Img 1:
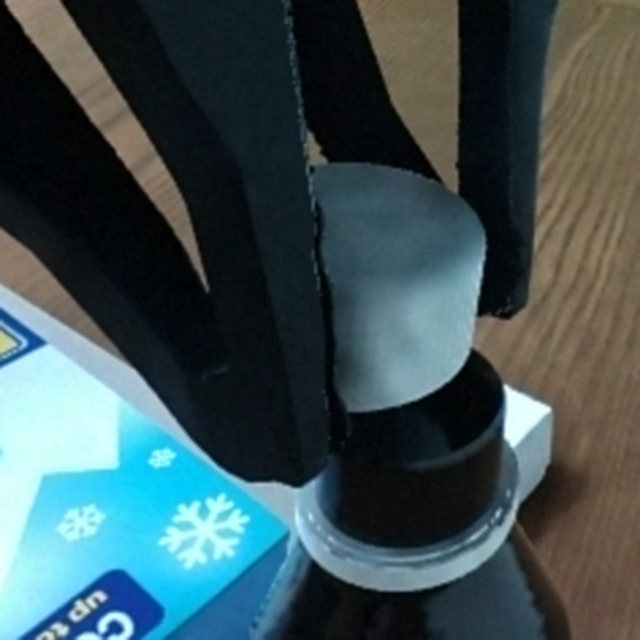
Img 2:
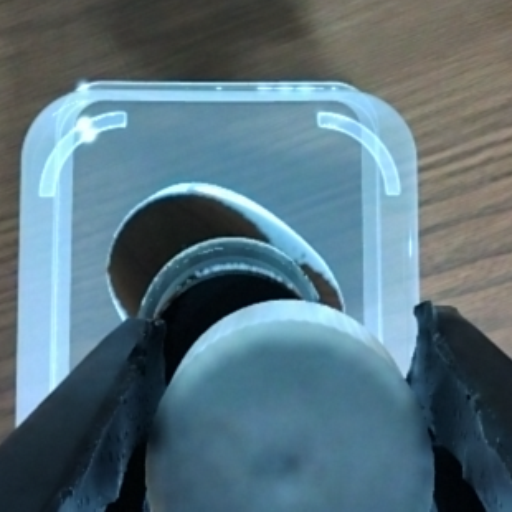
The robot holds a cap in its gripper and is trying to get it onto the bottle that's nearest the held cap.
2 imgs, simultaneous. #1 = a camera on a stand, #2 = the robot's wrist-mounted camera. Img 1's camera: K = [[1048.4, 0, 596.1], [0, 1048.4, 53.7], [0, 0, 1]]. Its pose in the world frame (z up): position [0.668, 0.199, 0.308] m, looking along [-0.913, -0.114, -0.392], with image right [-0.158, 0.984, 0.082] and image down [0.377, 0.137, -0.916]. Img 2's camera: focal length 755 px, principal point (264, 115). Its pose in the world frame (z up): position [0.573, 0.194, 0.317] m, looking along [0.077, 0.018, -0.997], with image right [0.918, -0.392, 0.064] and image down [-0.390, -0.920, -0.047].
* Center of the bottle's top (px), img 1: (410, 392)
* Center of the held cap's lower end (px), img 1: (348, 327)
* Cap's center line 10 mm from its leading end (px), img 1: (356, 258)
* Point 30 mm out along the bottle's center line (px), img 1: (413, 192)
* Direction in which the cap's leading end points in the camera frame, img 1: [-0.19, 0.92, 0.35]
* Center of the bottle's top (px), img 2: (234, 362)
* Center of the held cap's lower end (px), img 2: (288, 427)
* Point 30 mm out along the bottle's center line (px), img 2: (242, 448)
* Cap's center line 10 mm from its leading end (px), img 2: (288, 454)
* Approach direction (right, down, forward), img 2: [-0.06, 0.05, 1.00]
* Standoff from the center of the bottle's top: 11.9 mm
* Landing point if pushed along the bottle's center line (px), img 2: (280, 395)
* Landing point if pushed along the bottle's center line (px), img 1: (349, 403)

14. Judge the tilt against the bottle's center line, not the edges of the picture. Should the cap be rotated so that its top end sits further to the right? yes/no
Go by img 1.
no

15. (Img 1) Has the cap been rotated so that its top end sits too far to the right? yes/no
yes

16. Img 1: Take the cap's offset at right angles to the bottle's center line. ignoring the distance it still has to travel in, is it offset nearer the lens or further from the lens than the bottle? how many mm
nearer the lens, 1.4 mm

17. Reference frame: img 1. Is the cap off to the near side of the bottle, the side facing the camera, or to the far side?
near

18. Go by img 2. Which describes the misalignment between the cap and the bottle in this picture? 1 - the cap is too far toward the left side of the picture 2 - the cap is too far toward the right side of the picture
2

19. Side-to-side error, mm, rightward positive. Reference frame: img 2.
5.3 mm
